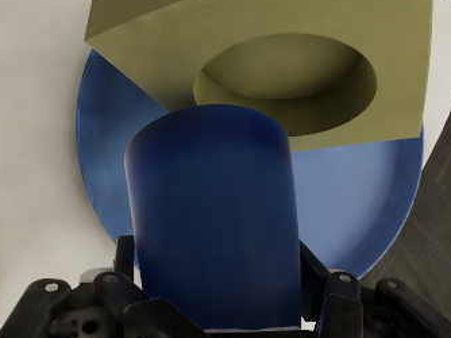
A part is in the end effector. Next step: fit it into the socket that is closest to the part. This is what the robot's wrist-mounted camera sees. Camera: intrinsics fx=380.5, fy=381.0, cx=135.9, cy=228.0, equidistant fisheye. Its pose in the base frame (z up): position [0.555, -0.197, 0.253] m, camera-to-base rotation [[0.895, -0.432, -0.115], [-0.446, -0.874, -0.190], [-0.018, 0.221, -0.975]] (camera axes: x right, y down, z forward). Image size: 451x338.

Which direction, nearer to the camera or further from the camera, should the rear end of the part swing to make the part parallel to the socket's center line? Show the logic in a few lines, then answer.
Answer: If it were straight, the part would be seen about 67° from end-on
It's seen about 57° from end-on
Its rear end leans 67 - 57 = 10° nearer to the camera, so its leading end points further from the camera
=> Further
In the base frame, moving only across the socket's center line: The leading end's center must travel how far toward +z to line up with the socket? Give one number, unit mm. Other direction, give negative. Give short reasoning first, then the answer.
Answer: Move to the right ≈ 35.3 mm, along [0.89, -0.38, 0.26]
Move further from the camera ≈ -24.3 mm, along [0.05, -0.50, -0.86]
z: 35.3 × 0.26 + -24.3 × -0.86 = 30.1 mm
=> 30.1
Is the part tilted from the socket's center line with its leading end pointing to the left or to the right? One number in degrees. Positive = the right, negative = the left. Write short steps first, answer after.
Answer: Leading end at (207, 159)
50 mm back along its center line: (220, 265)
If it were straight, that would be at (205, 270)
The difference has a component of 16.6 px to the right
At about 2.43 px/mm, that's 16.6 / 2.43 = 6.8 mm
Its rear end leans asin(6.8 / 50) = 8° that way, so its leading end points to the left
=> -8
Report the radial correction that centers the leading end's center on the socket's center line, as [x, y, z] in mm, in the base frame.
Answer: [30.2, -1.1, 30.3]
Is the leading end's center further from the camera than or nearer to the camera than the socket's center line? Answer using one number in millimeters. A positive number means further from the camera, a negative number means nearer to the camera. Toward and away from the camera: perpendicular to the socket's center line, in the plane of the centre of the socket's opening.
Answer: 24.3
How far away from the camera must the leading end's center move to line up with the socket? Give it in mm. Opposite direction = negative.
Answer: -24.3
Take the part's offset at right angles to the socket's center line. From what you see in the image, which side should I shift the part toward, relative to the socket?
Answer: The right
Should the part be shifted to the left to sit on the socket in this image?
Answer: No
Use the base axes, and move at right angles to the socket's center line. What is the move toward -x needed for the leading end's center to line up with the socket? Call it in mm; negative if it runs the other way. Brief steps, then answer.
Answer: Move to the right ≈ 35.3 mm, along [0.89, -0.38, 0.26]
Move further from the camera ≈ -24.3 mm, along [0.05, -0.50, -0.86]
x: 35.3 × 0.89 + -24.3 × 0.05 = 30.2 mm
=> -30.2
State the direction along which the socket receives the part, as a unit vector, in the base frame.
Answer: [0.46, 0.78, -0.43]
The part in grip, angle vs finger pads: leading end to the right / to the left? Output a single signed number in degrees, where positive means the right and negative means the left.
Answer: -2
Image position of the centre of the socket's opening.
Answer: (286, 95)
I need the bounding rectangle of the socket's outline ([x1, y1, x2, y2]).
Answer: [193, 33, 377, 136]
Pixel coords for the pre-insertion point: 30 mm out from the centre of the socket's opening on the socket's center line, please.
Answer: (293, 163)
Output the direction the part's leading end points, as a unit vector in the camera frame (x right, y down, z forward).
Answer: [-0.02, -0.92, 0.40]
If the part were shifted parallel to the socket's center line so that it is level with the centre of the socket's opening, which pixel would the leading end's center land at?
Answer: (207, 125)
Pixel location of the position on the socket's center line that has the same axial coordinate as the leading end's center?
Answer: (290, 133)
